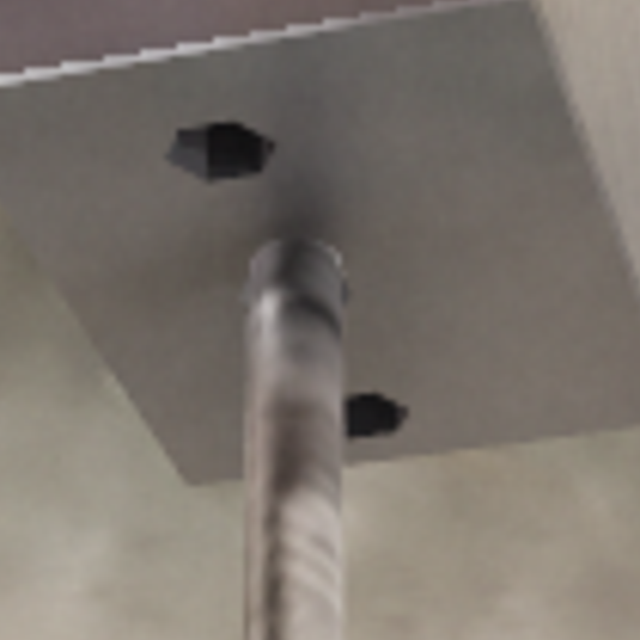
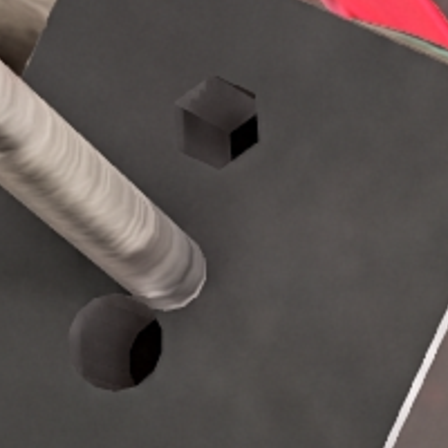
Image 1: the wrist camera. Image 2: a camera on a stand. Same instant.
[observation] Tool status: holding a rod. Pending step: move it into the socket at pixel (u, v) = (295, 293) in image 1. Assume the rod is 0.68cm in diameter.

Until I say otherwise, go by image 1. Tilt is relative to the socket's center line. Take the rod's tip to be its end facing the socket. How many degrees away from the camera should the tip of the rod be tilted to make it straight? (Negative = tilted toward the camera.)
-5°

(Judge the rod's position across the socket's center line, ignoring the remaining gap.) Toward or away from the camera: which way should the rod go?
Away from the camera

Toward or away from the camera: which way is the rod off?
Toward the camera
